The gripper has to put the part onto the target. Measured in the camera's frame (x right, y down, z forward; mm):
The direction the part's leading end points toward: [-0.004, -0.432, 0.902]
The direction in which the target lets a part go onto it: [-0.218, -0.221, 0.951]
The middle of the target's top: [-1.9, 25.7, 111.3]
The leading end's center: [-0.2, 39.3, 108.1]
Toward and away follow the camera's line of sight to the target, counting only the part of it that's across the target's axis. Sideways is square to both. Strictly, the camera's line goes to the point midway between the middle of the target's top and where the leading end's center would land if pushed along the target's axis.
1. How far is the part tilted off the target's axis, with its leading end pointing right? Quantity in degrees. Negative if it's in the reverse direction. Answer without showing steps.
+15.7
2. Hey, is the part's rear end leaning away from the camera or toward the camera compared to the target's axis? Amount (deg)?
away, 7.8°
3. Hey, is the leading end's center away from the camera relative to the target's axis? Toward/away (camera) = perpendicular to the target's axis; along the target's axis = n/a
yes
